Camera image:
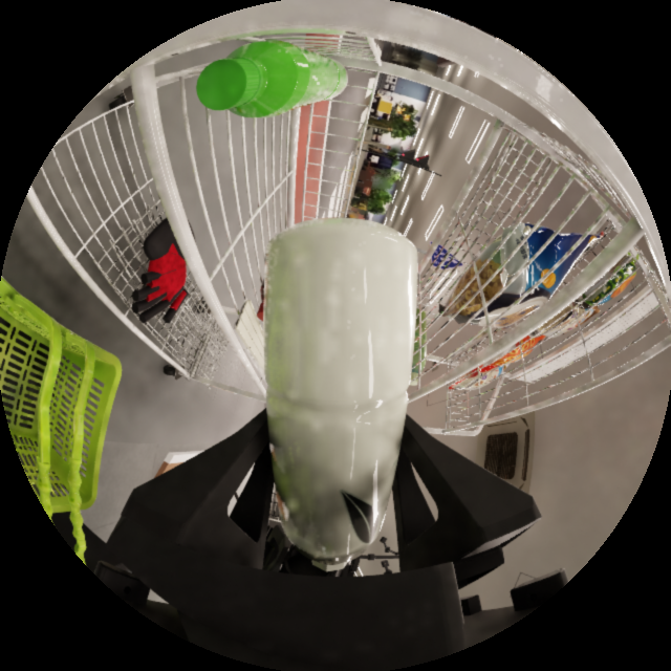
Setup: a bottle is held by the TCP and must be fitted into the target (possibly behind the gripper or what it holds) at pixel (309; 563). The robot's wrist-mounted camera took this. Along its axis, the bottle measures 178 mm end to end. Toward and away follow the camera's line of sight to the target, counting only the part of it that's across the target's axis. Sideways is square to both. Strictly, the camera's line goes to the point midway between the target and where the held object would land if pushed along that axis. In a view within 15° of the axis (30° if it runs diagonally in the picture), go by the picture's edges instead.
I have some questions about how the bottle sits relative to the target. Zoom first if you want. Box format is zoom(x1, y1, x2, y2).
zoom(240, 430, 440, 630)
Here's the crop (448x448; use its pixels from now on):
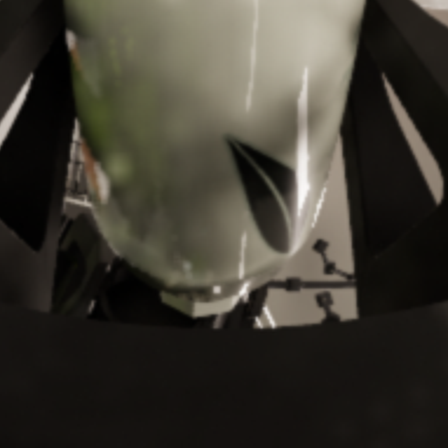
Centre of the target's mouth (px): (155, 298)
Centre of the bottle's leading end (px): (201, 281)
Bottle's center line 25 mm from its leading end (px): (203, 240)
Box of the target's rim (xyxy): [106, 260, 203, 338]
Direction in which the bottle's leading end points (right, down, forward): [-0.03, 0.99, 0.13]
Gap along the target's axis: 6 mm
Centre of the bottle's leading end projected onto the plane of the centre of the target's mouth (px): (196, 288)
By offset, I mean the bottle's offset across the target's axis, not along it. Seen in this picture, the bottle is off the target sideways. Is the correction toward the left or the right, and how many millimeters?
Toward the left, 9 mm
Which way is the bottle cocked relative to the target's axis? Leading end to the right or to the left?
Right
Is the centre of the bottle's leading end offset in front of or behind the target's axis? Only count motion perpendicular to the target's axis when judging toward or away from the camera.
Behind
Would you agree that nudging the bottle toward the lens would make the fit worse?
No
